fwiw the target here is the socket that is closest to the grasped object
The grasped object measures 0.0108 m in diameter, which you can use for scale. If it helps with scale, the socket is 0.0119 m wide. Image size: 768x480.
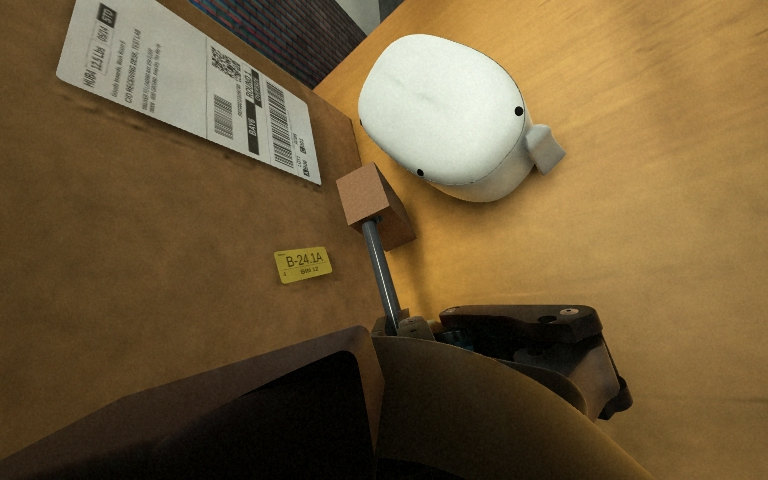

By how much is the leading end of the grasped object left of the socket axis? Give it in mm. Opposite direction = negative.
6.2
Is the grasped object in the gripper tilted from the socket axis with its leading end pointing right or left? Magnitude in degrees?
1° right
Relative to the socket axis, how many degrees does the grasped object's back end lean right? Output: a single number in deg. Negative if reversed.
-1
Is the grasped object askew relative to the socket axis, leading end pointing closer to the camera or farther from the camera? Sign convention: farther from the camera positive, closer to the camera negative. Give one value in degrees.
4
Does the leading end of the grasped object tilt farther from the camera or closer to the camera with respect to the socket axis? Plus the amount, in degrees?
4° farther
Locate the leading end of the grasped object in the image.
(368, 224)
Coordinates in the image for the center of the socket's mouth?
(375, 220)
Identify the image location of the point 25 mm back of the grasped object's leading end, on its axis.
(376, 252)
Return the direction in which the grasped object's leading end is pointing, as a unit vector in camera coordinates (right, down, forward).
[-0.26, -0.85, 0.46]
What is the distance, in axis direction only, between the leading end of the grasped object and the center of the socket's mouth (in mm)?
2.7
